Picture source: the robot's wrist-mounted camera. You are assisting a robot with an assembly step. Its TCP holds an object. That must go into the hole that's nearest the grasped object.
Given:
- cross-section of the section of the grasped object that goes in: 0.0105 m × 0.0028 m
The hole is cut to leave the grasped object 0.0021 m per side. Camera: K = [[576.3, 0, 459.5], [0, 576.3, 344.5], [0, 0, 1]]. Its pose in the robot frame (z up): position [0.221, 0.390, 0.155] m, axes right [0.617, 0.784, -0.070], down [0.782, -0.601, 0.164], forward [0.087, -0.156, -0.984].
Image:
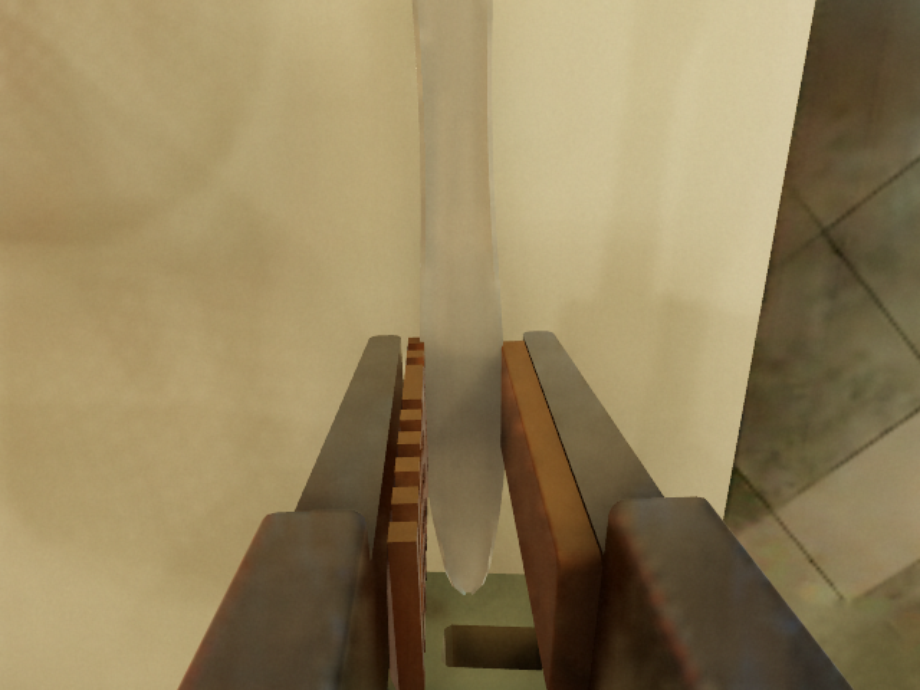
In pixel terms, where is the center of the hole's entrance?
(494, 646)

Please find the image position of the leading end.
(467, 588)

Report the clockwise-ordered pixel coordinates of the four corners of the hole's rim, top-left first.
(444, 624), (544, 627), (548, 670), (440, 666)

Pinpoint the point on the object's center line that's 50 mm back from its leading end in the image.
(457, 244)

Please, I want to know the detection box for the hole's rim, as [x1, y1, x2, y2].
[440, 624, 548, 670]

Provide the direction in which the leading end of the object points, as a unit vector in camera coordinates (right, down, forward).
[0.03, 0.95, 0.30]

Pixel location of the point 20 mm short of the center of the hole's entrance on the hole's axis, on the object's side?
(493, 534)

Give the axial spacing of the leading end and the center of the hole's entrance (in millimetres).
5.8 mm

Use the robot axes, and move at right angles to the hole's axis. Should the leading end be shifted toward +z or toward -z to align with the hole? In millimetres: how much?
+z, 4.6 mm

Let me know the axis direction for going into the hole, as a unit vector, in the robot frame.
[0.77, -0.59, -0.23]

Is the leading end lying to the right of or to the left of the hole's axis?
Left

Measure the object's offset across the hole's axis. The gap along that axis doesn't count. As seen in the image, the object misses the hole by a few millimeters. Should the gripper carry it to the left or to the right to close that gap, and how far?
To the right, 3.7 mm

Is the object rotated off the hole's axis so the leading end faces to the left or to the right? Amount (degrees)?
Right, 0.2°

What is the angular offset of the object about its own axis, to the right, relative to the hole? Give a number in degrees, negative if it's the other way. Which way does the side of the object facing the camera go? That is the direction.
7.7

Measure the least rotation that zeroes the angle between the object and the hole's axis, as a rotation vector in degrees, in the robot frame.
[3, 4, 0]

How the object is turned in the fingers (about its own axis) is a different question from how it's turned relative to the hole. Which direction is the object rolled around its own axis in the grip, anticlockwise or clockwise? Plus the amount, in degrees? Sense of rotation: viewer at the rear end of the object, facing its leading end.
Anticlockwise, 1.5°

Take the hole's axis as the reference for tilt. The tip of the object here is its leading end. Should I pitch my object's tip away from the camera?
Yes.

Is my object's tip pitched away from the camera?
No.

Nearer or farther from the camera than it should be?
farther

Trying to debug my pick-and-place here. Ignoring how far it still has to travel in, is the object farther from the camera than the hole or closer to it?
Farther

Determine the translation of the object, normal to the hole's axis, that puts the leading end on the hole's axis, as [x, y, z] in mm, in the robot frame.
[3.2, 2.4, 4.6]
